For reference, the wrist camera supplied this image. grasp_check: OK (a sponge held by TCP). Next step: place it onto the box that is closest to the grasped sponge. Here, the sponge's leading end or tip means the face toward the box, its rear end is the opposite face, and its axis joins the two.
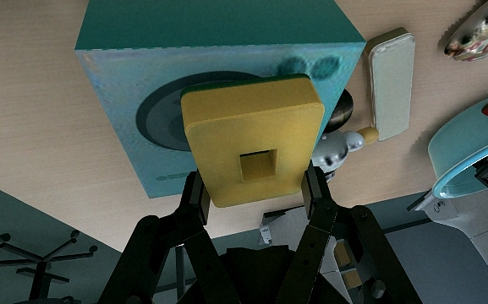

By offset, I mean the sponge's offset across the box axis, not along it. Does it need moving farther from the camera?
Yes.
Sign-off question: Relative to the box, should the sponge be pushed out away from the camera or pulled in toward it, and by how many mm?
Out away from the camera, 19.2 mm
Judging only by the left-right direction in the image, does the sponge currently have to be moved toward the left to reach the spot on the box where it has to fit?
Yes
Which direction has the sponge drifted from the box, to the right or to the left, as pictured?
It has drifted to the right.
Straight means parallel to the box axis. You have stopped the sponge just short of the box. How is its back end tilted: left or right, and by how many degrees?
Left, 2°
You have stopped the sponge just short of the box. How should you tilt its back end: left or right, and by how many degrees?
Right, 2°
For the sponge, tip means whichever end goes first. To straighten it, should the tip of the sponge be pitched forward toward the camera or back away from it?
The tip should be pitched back away from the camera.
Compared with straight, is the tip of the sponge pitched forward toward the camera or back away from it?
The tip is pitched forward toward the camera.
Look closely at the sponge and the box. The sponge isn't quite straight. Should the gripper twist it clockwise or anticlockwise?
clockwise
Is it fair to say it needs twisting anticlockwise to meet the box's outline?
No
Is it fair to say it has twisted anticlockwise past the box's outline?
Yes
